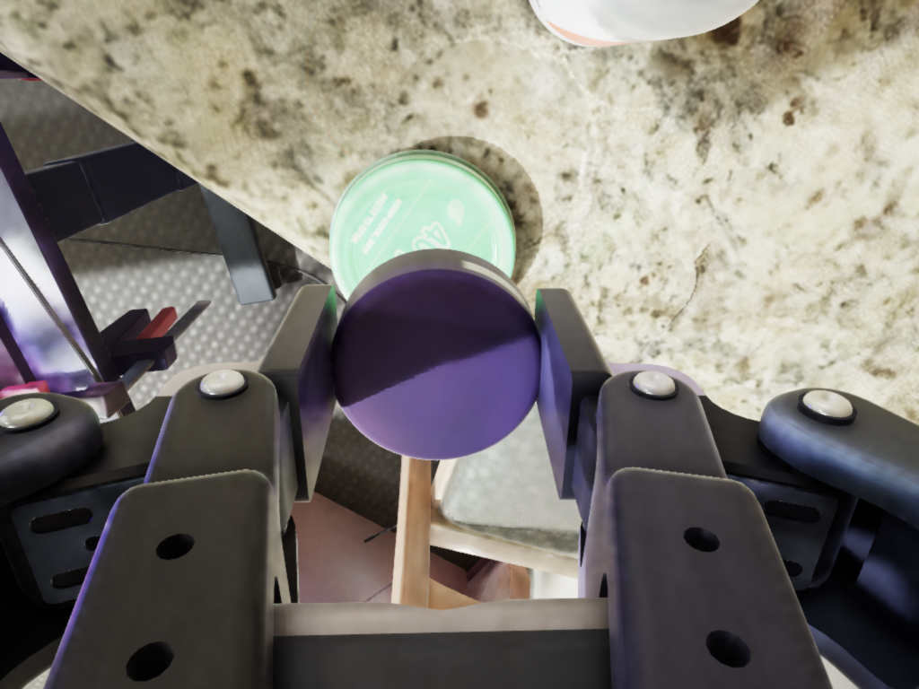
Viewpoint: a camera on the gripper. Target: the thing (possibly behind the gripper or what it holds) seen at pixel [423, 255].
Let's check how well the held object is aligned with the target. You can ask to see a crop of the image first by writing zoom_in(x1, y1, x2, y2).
zoom_in(80, 0, 630, 550)
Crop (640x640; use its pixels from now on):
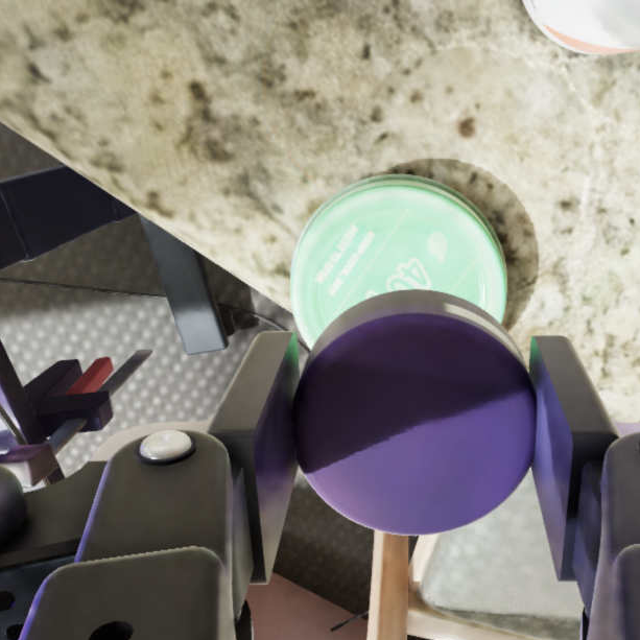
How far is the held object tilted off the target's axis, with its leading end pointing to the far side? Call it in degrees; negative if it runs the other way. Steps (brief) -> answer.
Leading end at (416,398)
10 mm back along its center line: (416,424)
If it were straight, that would be at (416,424)
The difference has a component of 0.3 px to the far side
At about 5.45 px/mm, that's 0.3 / 5.45 = 0.1 mm
Its rear end leans asin(0.1 / 10) = 1° that way, so its leading end points to the near side
=> -1
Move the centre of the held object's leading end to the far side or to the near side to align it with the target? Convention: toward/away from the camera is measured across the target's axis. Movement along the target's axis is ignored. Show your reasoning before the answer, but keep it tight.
Leading end at (416,398), target at (399,297)
Gap along the axis ≈ 102.9 mm
Pushed straight on, it lands at (413,258)
Its miss has a component of 39.8 px to the near side
Scale that way ≈ 3.1 px/mm
Offset = 39.8 / 3.1 = 12.8 mm
=> far side
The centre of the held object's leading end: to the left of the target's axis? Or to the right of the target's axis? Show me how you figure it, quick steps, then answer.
Leading end at (416,398), target at (399,297)
Gap along the axis ≈ 102.9 mm
Pushed straight on, it lands at (413,258)
Its miss has a component of 13.5 px right
Scale that way ≈ 3.17 px/mm
Offset = 13.5 / 3.17 = 4.3 mm
=> right
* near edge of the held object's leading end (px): (419,288)
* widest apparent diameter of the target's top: 218 px
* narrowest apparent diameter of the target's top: 209 px
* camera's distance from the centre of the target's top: 22.1 cm
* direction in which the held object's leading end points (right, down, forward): [-0.04, -0.43, 0.90]
